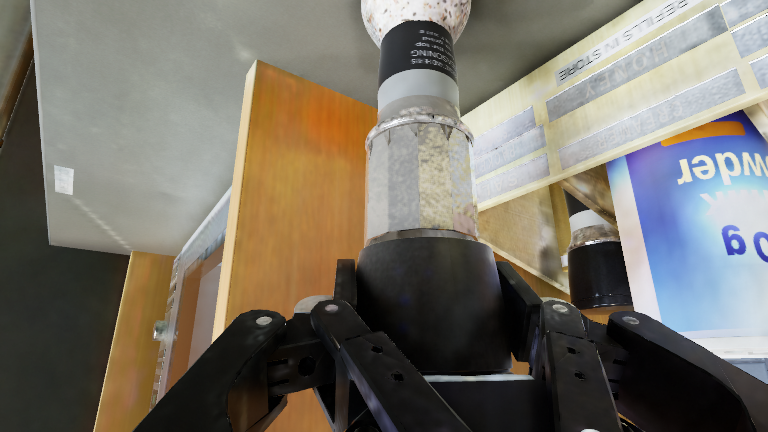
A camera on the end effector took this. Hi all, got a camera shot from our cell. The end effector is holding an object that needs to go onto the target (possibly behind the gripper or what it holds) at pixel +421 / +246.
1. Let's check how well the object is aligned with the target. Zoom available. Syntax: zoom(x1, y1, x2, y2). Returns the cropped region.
zoom(300, 140, 590, 430)
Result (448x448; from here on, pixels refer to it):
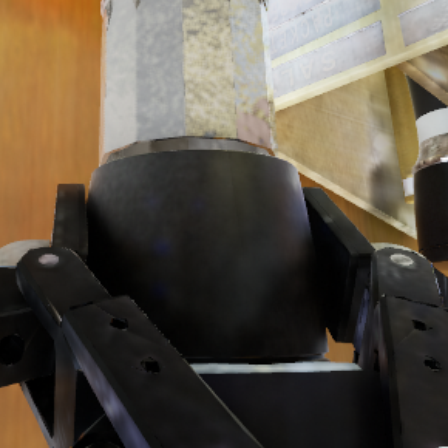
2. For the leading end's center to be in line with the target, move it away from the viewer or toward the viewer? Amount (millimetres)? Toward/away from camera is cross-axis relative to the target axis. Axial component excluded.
Away, 18.3 mm
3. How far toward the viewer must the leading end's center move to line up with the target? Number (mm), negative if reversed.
-18.3
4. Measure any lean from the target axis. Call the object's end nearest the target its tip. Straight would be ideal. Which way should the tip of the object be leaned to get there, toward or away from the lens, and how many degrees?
Away from the lens, 3°
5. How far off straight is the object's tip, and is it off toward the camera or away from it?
3°, toward the camera
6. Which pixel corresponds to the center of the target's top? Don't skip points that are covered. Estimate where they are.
(188, 165)
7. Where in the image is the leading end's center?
(192, 173)
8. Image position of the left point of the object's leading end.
(91, 176)
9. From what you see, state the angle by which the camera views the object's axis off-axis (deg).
78°
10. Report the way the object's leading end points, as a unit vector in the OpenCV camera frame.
[-0.01, -0.96, 0.29]
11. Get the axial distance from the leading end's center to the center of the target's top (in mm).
7.6 mm
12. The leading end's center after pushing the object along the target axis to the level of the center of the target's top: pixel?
(191, 144)
